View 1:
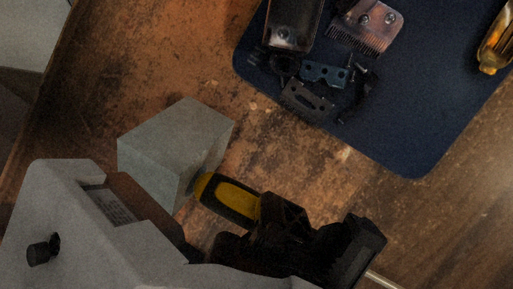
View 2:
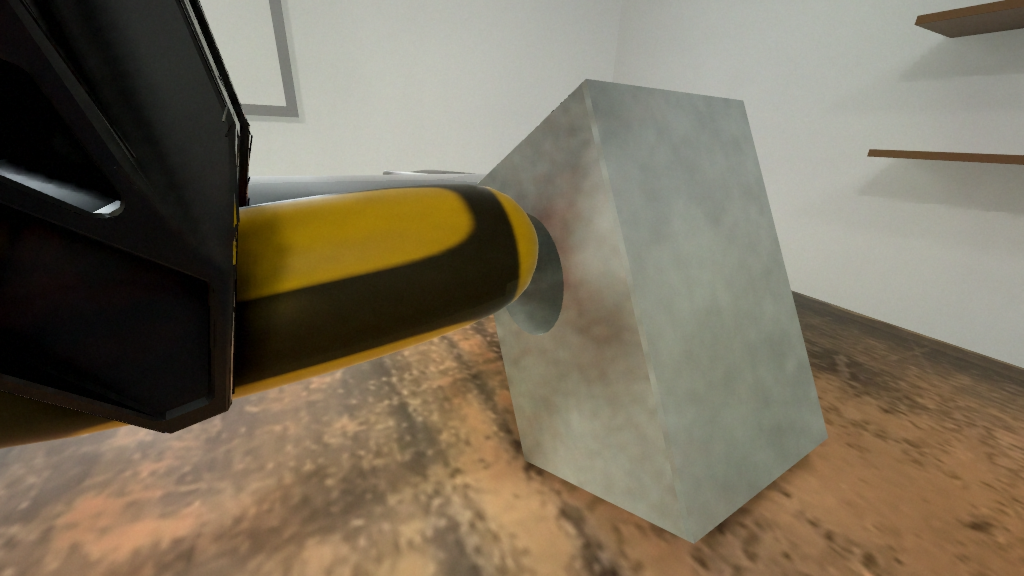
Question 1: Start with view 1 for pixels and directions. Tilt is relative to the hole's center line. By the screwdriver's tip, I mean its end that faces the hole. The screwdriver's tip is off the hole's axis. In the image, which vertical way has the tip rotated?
Down

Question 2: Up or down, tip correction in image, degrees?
Up 2°

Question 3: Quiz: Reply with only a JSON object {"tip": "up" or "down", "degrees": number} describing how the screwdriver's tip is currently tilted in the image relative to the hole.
{"tip": "down", "degrees": 2}

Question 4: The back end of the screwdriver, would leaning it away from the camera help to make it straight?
No

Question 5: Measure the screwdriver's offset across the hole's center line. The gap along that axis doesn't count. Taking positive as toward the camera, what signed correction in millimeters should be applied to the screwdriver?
-10 mm
